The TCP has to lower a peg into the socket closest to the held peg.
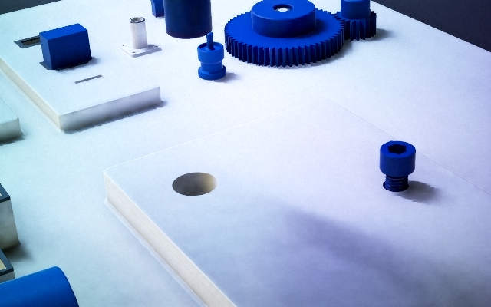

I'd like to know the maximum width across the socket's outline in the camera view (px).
46

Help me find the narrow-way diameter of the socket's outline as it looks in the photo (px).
23

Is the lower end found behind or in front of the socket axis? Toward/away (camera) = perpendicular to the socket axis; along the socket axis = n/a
behind

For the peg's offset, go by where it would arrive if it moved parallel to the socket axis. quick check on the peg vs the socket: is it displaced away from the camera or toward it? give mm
away from the camera, 4.3 mm

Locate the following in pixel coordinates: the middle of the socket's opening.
[195, 183]

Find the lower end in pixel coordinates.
[189, 30]

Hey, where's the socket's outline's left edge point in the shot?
[172, 185]

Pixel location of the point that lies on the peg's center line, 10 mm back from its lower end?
[187, 3]

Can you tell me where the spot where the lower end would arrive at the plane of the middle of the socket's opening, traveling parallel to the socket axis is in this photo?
[201, 177]

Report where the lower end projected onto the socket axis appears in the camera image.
[181, 36]

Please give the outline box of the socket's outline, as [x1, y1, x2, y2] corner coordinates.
[172, 172, 217, 195]

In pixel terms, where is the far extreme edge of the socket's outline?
[194, 172]

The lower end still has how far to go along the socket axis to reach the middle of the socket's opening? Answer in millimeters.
58.1 mm

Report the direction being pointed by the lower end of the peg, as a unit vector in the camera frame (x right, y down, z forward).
[0.04, 0.87, 0.48]

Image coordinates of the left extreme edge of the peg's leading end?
[165, 32]

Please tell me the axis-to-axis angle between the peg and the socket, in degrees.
1
